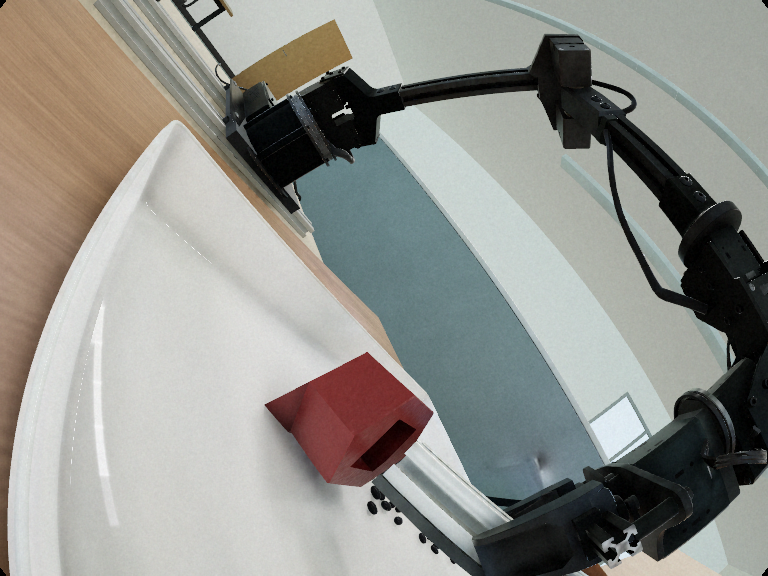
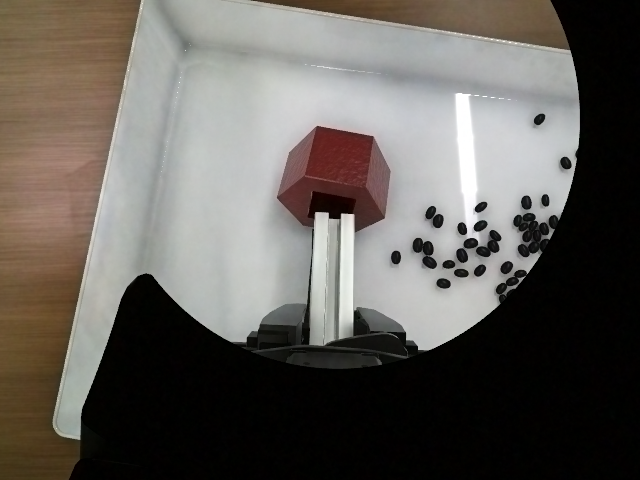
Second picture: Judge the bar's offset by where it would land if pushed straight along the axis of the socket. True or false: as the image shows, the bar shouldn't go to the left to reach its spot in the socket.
False

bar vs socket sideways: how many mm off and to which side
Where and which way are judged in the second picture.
2.4 mm, right

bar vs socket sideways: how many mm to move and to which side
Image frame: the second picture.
2.4 mm, left

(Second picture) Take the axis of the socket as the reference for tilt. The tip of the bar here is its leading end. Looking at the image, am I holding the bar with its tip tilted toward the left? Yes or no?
Yes

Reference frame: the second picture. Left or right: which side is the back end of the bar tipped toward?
Right

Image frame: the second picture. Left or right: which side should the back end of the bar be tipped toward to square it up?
Left
